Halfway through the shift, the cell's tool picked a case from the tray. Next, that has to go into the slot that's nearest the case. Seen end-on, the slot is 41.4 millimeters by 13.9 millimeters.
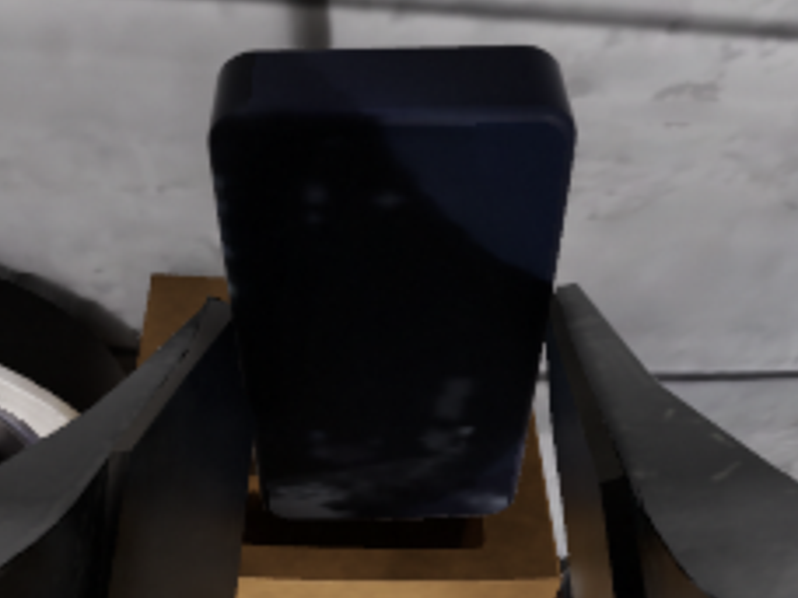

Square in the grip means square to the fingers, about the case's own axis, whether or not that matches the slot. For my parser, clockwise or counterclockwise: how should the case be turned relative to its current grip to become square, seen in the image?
clockwise
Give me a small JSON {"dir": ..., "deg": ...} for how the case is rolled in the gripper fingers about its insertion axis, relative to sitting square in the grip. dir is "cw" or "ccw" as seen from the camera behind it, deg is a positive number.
{"dir": "ccw", "deg": 2}
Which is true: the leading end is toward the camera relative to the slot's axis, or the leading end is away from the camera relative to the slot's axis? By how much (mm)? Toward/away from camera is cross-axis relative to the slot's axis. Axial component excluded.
Away, 3.0 mm
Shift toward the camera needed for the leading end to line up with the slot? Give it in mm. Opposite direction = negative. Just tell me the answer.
+3.0
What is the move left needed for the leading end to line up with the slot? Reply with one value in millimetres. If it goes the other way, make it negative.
+3.9
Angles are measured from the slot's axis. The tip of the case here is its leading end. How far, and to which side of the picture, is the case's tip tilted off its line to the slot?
5° to the right
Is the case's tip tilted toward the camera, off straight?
No.
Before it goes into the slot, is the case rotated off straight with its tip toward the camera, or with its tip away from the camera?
It's rotated with its tip away from the camera.
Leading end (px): x=388, y=488
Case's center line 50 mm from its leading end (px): x=390, y=296
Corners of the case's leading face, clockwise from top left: x=275, y=457, x=498, y=452, x=505, y=517, x=272, y=523
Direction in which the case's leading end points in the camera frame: [0.02, 0.82, 0.58]
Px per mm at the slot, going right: 6.0
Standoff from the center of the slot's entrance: 4.6 mm
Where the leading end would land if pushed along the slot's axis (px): x=385, y=503
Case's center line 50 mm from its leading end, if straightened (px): x=425, y=283
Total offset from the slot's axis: 5.0 mm
